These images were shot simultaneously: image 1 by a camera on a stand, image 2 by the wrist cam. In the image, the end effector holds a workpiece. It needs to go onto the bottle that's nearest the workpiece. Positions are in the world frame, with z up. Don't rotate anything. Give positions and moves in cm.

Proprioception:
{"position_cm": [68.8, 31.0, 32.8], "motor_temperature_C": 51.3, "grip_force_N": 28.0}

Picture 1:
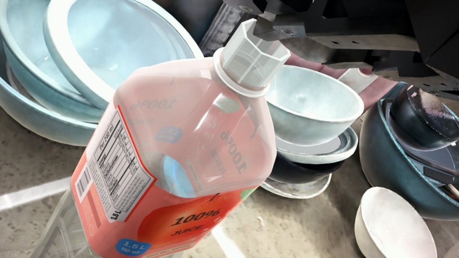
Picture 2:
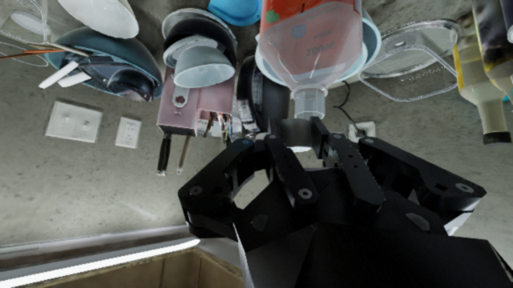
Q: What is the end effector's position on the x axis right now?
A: 68.8 cm
